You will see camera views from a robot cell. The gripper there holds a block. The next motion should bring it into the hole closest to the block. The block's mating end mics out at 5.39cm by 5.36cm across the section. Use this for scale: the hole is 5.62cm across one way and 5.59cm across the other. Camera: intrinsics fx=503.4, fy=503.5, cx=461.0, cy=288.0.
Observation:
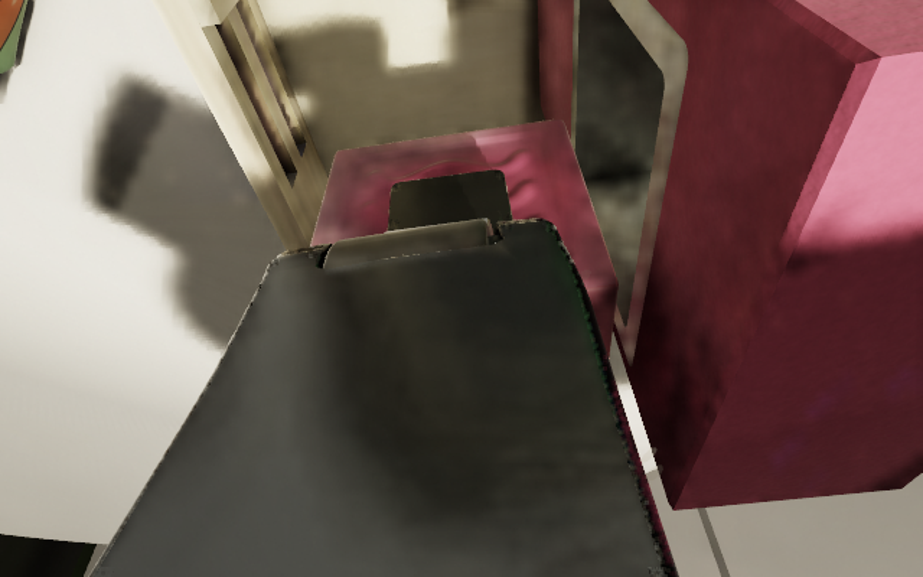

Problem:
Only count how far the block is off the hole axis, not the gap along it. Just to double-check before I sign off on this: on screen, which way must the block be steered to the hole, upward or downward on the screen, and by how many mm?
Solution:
Upward, 28.1 mm
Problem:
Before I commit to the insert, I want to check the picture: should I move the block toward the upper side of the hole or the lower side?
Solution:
Move it toward the upper side in the picture.
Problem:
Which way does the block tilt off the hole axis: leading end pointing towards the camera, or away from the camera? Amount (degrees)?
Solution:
towards, 0.7 degrees
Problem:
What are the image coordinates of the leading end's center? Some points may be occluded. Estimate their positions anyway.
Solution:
(584, 279)
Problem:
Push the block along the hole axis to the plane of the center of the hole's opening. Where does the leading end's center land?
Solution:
(611, 275)
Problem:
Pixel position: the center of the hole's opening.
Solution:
(603, 148)
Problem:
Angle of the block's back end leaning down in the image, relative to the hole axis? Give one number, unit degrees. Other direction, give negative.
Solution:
-0.8
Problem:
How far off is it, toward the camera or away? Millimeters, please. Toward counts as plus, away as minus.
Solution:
-4.7 mm
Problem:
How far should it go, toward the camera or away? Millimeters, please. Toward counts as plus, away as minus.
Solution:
+4.7 mm
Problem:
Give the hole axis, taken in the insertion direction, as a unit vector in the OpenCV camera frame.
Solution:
[0.99, -0.13, -0.07]
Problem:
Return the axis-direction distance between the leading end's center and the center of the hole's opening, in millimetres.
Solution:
6.2 mm
